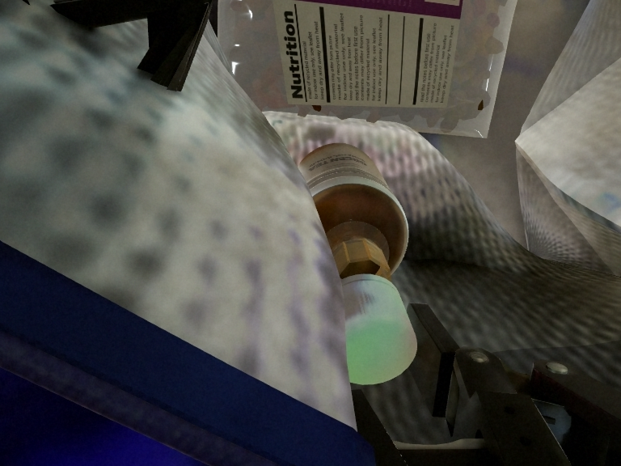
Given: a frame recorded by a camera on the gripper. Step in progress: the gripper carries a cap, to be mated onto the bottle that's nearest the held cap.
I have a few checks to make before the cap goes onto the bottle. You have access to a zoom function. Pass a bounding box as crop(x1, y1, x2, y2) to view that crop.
crop(270, 200, 440, 370)
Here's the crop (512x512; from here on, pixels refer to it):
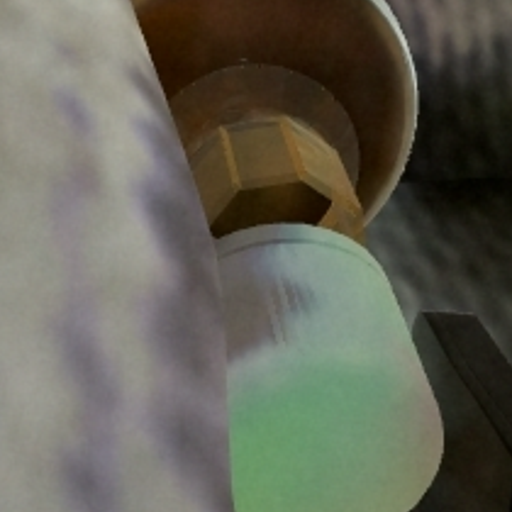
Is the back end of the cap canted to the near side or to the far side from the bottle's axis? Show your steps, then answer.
If it were straight, the cap would be seen about 30° from end-on
It's seen about 42° from end-on
Its back end leans 42 - 30 = 12° to the far side, so its leading end points to the near side
=> Far side
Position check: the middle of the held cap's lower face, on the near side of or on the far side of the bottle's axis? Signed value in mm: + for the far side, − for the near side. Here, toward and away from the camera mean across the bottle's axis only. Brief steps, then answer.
Leading end at [270, 322], bottle at [279, 254]
Gap along the axis ≈ 23.2 mm
Pushed straight on, it lands at [251, 239]
Its miss has a component of 21.2 px to the near side
Scale that way ≈ 6.49 px/mm
Offset = 21.2 / 6.49 = 3.3 mm
=> -3.3
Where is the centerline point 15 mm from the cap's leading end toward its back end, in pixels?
[287, 409]
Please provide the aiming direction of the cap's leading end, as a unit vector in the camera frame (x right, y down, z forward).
[-0.04, -0.53, 0.85]
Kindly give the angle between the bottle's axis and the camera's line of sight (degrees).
27
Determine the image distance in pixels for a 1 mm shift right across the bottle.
7.2
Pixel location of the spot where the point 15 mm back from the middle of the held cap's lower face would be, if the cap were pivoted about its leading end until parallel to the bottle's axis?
[285, 387]
